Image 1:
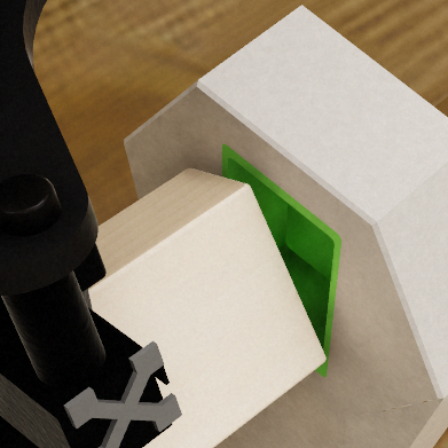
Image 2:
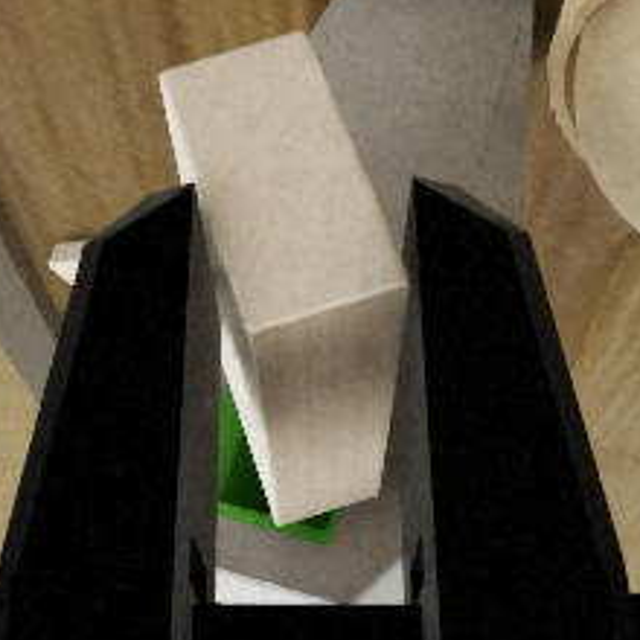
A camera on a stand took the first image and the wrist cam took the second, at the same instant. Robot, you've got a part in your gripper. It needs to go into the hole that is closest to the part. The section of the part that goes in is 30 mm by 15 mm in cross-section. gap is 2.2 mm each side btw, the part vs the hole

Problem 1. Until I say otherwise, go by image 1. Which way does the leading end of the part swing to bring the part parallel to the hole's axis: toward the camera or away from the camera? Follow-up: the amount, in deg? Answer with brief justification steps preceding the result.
Leading end at (260, 264)
10 mm back along its center line: (206, 303)
If it were straight, that would be at (210, 306)
The difference has a component of 0.4 px away from the camera
At about 2.71 px/mm, that's 0.4 / 2.71 = 0.1 mm
Its rear end leans asin(0.1 / 10) = 1° that way, so its leading end points toward the camera
Answer: away, 1 deg
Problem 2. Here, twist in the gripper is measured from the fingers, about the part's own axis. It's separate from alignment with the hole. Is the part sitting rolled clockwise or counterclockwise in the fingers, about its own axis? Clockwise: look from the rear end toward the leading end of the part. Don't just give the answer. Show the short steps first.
Across its leading end, its midline runs from (219, 173) to (299, 349)
Square in the fingers, that would run from (240, 183) to (278, 337)
So it's rolled about 18° counterclockwise
Answer: counterclockwise
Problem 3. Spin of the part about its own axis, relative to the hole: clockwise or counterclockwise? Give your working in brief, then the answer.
Across its leading end, its midline runs from (219, 173) to (299, 349)
Matched to the hole, that would run from (263, 201) to (258, 321)
So it's rolled about 35° counterclockwise
Answer: counterclockwise
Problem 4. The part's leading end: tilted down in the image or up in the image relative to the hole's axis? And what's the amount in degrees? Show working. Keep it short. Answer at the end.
Leading end at (260, 264)
10 mm back along its center line: (206, 303)
If it were straight, that would be at (210, 306)
The difference has a component of 5.0 px up in the image
At about 7.38 px/mm, that's 5.0 / 7.38 = 0.7 mm
Its rear end leans asin(0.7 / 10) = 4° that way, so its leading end points down in the image
Answer: down, 4 deg
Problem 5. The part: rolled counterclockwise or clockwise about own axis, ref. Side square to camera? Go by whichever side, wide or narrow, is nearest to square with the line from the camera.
clockwise
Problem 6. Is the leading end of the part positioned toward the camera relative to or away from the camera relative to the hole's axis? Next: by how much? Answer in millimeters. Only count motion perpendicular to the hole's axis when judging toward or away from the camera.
toward, 2.2 mm
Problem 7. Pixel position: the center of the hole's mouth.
(277, 268)
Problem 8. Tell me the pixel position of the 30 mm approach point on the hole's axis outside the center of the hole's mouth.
(121, 398)
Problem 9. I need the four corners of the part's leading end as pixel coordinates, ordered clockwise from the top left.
(189, 165), (251, 182), (329, 361), (269, 337)
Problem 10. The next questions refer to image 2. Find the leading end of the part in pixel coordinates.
(294, 416)
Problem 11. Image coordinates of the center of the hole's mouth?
(296, 405)
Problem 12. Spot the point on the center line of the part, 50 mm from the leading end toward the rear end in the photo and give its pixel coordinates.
(281, 228)
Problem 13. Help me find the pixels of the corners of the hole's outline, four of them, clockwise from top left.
(270, 291), (392, 319), (326, 531), (196, 495)
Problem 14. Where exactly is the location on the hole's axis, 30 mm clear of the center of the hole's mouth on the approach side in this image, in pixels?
(275, 302)
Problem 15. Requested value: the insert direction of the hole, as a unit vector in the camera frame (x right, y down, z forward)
[0.14, 0.41, 0.90]
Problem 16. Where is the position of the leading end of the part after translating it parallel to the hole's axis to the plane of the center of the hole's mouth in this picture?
(296, 423)
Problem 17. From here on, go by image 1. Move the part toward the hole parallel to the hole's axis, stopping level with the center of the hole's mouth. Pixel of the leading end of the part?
(273, 254)
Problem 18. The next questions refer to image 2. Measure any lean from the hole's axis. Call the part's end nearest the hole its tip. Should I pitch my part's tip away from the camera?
No.
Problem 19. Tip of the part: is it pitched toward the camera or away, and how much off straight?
Away, 3°
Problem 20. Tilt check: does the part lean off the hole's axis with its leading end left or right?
left
